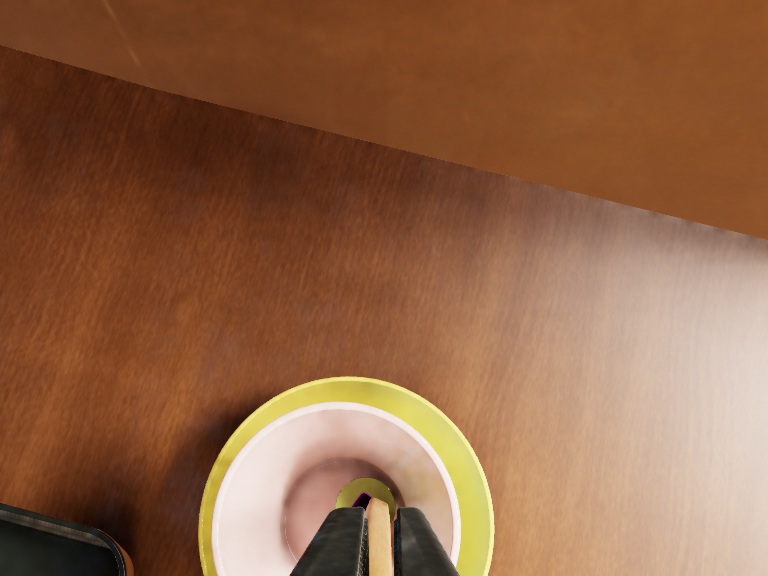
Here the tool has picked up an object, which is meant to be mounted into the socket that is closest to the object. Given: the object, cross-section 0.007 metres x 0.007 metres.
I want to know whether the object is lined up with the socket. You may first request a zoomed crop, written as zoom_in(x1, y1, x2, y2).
zoom_in(350, 460, 450, 560)
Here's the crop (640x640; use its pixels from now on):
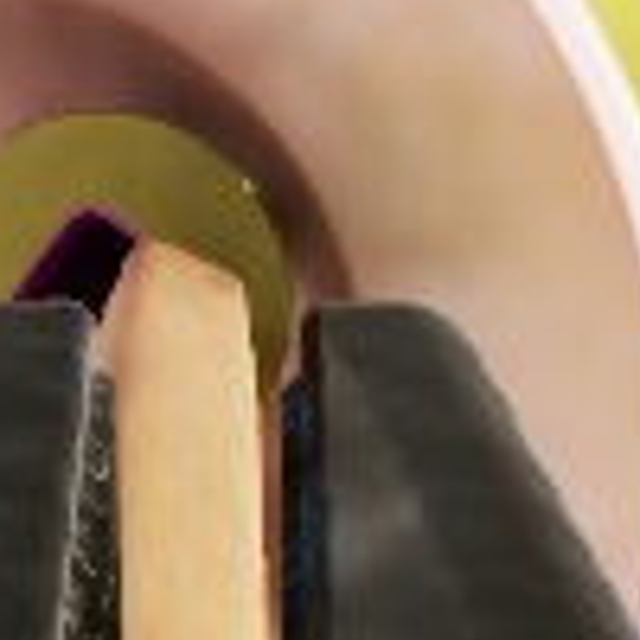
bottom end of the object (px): (170,313)
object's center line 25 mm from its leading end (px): (168,344)
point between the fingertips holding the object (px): (124,594)
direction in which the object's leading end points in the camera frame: [0.00, 0.22, 0.98]

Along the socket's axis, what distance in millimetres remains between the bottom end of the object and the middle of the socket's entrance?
Hard to tell from nearly end-on: roughly 0 to 28 mm. A side view would help.
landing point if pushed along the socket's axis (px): (170,313)

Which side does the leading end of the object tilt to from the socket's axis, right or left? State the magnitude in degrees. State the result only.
0°

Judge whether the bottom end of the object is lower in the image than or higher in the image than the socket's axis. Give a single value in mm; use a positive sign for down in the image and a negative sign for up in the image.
0.3

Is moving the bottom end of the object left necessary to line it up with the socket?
yes

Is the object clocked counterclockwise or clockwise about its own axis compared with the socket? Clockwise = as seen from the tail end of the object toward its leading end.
counterclockwise

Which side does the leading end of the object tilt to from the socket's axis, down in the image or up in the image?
up

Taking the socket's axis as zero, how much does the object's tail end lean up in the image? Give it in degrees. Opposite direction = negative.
-4
